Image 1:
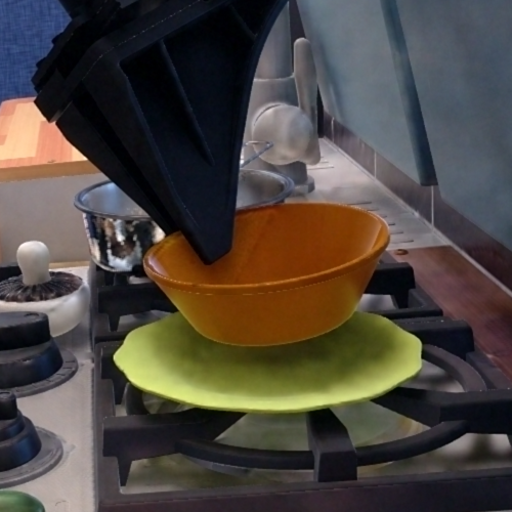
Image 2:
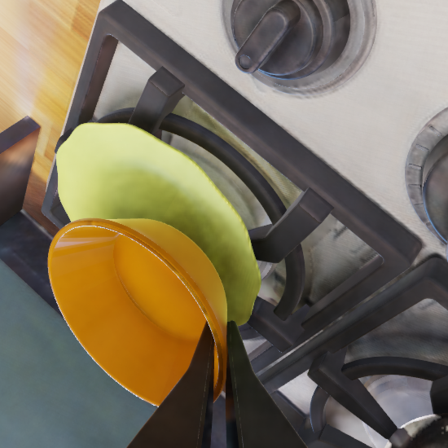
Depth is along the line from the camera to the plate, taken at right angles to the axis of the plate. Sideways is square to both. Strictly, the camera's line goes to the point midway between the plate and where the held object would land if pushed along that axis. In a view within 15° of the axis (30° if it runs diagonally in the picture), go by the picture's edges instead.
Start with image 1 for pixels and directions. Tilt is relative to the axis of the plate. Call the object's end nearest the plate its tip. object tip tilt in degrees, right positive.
4
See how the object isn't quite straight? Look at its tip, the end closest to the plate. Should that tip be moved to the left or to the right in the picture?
Left
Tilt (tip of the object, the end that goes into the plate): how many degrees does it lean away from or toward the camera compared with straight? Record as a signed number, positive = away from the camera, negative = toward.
3°
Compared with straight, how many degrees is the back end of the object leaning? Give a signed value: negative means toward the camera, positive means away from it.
-3°
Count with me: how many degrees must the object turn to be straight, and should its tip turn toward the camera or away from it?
3 degrees, toward the camera.
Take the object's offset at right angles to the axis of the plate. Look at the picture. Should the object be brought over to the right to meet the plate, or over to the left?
right
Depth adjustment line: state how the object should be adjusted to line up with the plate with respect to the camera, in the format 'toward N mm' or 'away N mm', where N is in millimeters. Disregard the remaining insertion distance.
toward 18.2 mm
